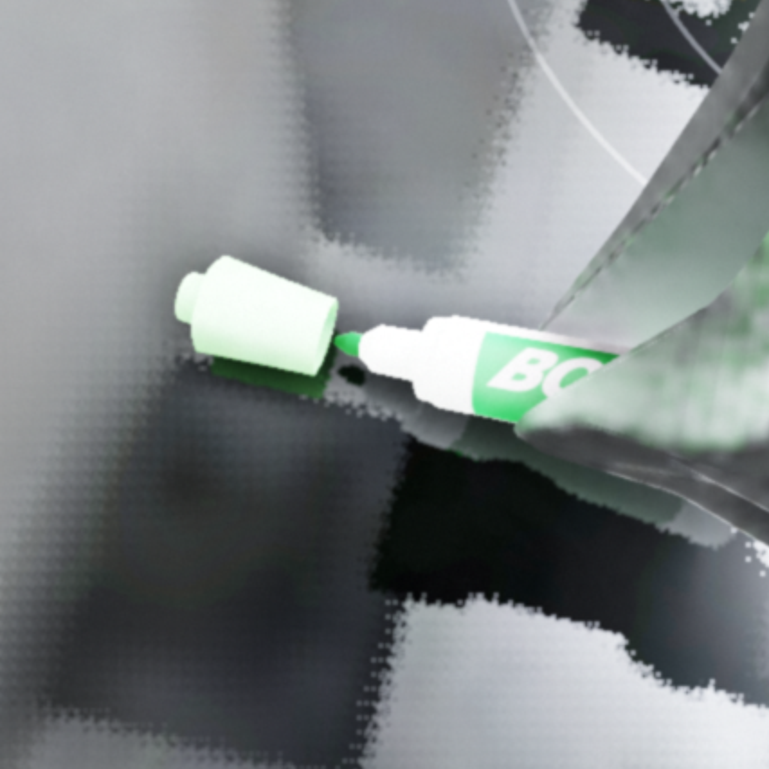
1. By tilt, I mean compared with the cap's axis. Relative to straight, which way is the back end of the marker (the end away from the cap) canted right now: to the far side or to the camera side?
Camera side

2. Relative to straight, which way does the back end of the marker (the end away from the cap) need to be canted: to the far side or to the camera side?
Far side

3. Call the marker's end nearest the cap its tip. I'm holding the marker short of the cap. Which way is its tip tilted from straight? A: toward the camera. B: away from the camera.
B

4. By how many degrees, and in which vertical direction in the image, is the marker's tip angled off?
5° down

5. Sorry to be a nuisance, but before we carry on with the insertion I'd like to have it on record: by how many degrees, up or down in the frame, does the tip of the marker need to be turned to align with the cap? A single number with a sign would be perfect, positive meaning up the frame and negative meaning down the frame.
+5°
